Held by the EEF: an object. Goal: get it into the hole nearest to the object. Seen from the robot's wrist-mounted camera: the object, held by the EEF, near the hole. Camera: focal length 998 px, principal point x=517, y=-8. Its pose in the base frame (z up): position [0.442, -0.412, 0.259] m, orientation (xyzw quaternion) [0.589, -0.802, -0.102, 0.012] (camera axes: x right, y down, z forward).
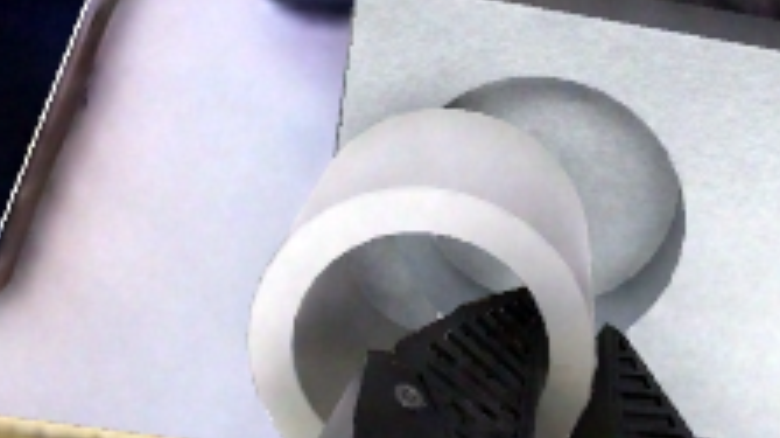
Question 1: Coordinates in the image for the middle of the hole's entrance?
x=537, y=218
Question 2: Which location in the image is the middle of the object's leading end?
x=446, y=242
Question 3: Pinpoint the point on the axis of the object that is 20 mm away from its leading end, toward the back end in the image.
x=436, y=285
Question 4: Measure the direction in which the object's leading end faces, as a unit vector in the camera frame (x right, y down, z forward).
[0.04, -0.20, 0.98]
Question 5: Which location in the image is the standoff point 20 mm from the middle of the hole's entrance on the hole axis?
x=529, y=255
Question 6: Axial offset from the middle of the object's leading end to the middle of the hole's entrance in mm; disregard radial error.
7.3 mm
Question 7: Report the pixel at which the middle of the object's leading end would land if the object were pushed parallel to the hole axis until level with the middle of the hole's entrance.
x=452, y=229
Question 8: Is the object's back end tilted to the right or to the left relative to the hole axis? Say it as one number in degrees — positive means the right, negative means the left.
3.8
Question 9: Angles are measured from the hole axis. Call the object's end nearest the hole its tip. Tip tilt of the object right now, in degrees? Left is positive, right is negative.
+3.8°
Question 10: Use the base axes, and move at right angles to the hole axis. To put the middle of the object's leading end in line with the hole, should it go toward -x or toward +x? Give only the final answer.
-x
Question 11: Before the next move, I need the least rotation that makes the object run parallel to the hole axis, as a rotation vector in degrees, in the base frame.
[-3, 2, 0]
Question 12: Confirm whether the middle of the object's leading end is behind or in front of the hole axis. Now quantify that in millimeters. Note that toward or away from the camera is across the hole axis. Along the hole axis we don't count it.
9.0 mm behind
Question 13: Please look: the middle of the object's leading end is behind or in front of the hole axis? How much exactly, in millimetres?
9.0 mm behind
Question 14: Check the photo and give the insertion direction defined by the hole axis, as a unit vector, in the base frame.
[0.00, 0.00, -1.00]
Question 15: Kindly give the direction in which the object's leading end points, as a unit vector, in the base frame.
[0.04, 0.05, -1.00]
